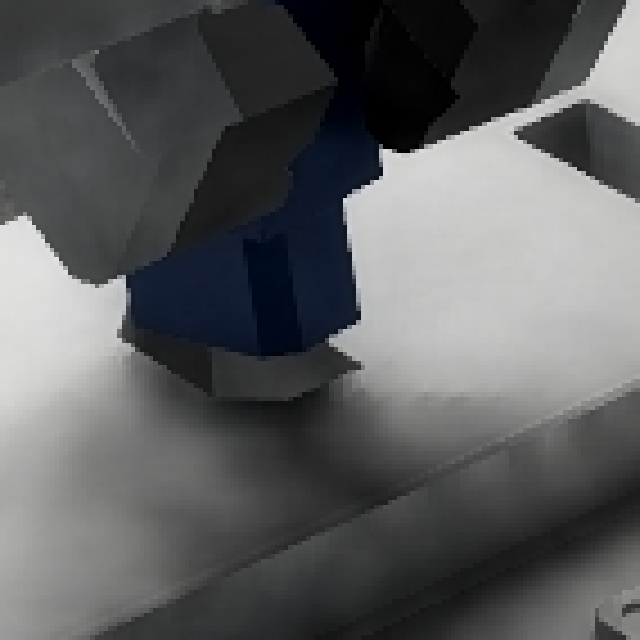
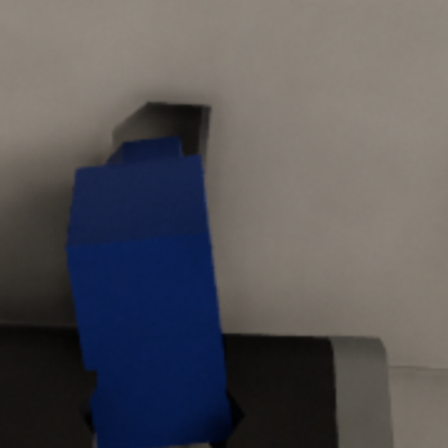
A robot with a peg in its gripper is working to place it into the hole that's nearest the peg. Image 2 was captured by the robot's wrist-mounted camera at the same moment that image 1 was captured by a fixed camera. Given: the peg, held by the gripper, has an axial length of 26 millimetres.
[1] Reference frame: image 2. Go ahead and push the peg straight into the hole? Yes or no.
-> No. Tilt the peg's rear end 8° to the far side, pivoting on its leading end. Shift the peg 2.2 mm to the near side. Then slide it straight in.
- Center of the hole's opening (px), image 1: (224, 339)
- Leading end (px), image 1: (236, 320)
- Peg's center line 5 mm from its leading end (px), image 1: (225, 254)
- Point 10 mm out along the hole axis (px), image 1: (213, 215)
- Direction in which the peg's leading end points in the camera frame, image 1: [0.18, 0.92, 0.34]
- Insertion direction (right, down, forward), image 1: [0.12, 0.88, 0.45]
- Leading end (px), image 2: (151, 210)
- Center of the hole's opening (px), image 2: (156, 179)
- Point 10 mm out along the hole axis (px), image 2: (155, 233)
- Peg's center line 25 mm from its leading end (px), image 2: (151, 338)
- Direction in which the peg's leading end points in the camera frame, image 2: [-0.01, -0.33, 0.94]
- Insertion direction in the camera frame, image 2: [0.00, -0.46, 0.89]
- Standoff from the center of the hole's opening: 2.7 mm
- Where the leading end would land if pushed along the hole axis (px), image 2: (151, 196)
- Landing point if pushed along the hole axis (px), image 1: (239, 353)
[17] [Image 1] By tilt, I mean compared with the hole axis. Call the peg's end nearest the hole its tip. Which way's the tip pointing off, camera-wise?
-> Toward the camera.
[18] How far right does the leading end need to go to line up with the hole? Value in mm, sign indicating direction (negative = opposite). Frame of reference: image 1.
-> -0.9
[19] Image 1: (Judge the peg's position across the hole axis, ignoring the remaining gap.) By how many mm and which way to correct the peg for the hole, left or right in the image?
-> 0.9 mm left
